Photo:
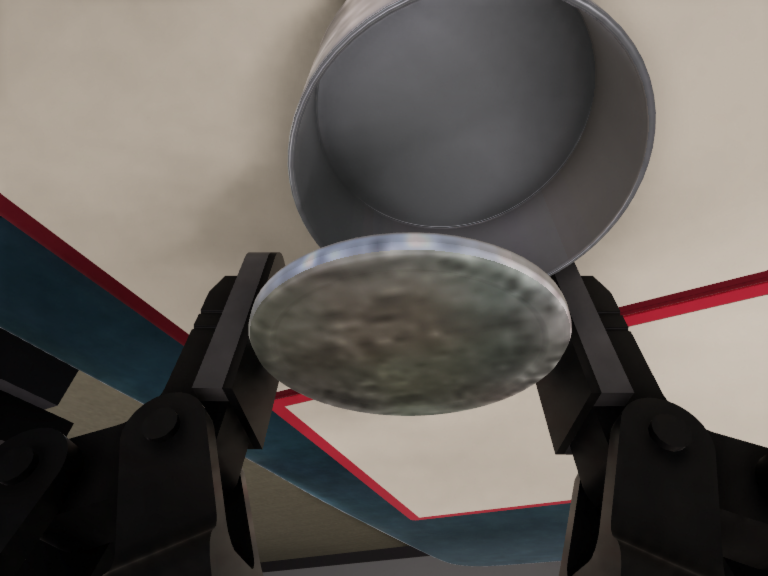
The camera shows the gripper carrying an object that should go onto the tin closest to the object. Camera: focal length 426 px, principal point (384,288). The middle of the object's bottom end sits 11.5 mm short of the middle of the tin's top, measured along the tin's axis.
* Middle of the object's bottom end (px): (407,341)
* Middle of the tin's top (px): (463,188)
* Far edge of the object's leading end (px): (418,403)
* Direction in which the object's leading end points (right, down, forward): [0.02, -0.78, 0.62]
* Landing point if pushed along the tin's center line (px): (406,297)

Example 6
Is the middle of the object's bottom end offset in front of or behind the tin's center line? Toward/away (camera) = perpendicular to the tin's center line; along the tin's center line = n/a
Behind

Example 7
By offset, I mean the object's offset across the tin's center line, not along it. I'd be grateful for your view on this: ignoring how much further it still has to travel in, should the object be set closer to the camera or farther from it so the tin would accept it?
closer

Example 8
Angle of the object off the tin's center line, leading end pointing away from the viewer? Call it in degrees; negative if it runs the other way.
-5

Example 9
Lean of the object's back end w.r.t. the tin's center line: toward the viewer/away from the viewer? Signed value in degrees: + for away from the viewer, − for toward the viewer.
5

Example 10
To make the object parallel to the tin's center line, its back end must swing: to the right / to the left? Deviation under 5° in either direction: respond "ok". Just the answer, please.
ok
